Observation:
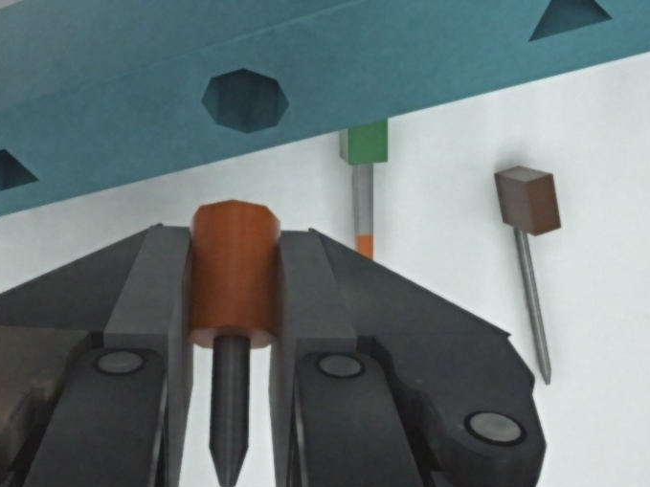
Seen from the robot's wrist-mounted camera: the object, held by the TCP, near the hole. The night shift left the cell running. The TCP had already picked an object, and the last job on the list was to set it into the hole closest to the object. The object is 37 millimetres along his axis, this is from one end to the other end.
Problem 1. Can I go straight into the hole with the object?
No. Tilt the object's tail end 3 deg left and 10 deg closer to the camera, pivoting on its leading end. Shift the object 0.0053 m farther from the camera. Then guide it straight in.

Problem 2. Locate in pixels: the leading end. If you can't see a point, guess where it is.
[235, 219]

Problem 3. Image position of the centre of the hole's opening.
[245, 102]

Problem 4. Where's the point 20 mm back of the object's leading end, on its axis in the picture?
[231, 354]

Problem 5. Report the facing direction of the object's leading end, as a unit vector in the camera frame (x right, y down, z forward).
[-0.01, -0.93, 0.36]

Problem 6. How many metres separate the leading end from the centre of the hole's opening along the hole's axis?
0.0286 m

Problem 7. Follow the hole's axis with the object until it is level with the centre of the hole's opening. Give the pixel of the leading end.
[246, 79]

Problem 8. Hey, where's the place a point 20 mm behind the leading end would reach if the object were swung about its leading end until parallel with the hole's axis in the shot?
[225, 345]

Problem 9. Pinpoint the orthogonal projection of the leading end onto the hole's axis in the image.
[234, 239]
